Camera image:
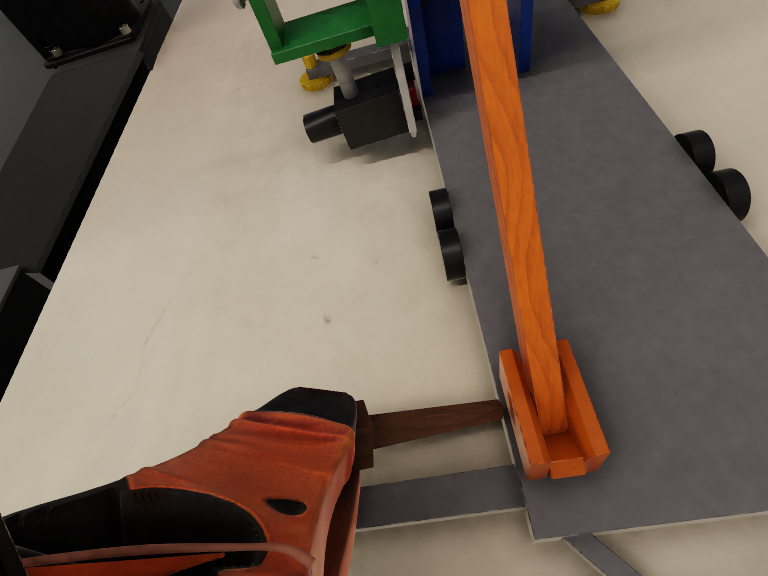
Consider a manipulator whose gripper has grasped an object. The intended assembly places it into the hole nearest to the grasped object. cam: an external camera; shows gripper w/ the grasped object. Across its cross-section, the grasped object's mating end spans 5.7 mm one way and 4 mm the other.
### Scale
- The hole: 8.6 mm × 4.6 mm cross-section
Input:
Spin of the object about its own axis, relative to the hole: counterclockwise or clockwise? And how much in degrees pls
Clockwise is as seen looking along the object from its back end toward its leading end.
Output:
7 degrees clockwise
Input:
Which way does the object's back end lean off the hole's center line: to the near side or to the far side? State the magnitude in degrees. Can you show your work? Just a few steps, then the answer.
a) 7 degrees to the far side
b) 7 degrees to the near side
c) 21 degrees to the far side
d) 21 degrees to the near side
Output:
If it were straight, the object would be seen about 86° from end-on
It's seen about 65° from end-on
Its back end leans 86 - 65 = 21° to the near side, so its leading end points to the far side
So: d
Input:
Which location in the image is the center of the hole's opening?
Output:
(511, 408)
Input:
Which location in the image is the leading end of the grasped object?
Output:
(500, 409)
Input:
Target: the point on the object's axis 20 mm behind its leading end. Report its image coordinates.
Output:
(436, 420)
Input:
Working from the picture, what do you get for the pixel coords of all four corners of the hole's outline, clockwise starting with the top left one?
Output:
(507, 391), (511, 399), (516, 425), (512, 416)
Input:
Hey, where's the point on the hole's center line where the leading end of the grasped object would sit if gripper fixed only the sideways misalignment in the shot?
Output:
(500, 410)
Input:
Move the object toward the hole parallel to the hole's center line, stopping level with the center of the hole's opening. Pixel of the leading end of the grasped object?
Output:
(511, 407)
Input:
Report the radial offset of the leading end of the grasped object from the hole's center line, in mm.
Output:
0.6
